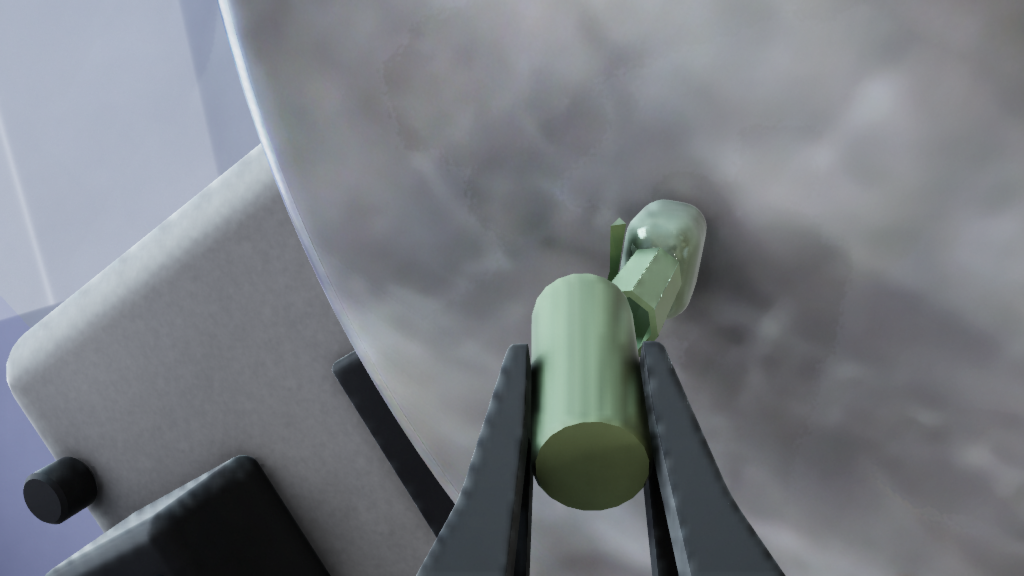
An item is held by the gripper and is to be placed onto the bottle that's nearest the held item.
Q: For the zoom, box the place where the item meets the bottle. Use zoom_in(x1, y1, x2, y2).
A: zoom_in(390, 200, 710, 520)
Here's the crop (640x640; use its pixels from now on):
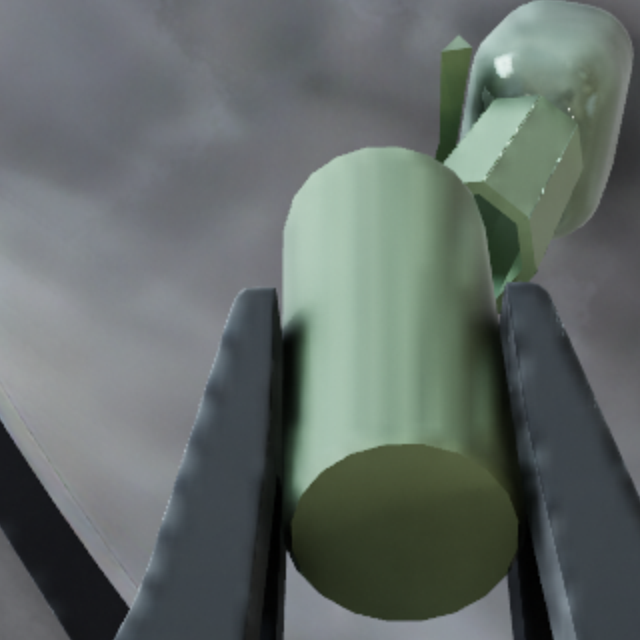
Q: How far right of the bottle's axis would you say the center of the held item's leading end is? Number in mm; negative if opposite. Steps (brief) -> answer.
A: Leading end at [383, 234], bottle at [463, 250]
Gap along the axis ≈ 7.5 mm
Pushed straight on, it lands at [399, 214]
Its miss has a component of 65.0 px left
Scale that way ≈ 9.18 px/mm
Offset = 65.0 / 9.18 = 7.1 mm
Answer: -7.1
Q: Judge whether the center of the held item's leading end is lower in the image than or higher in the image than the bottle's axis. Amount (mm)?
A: 3.4 mm higher
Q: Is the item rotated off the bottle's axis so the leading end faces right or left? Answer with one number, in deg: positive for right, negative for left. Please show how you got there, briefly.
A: Leading end at [383, 234]
30 mm back along its center line: [395, 403]
If it were straight, that would be at [300, 340]
The difference has a component of 91.5 px right
At about 11.42 px/mm, that's 91.5 / 11.42 = 8.0 mm
Its rear end leans asin(8.0 / 30) = 15° that way, so its leading end points left
Answer: -15
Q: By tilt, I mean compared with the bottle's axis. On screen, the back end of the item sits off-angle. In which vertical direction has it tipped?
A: Down
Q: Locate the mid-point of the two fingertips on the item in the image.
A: [389, 313]
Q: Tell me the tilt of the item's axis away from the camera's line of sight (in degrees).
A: 29
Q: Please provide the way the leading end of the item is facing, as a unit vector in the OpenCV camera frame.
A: [0.05, -0.45, 0.89]
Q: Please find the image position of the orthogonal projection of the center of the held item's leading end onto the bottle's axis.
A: [449, 273]
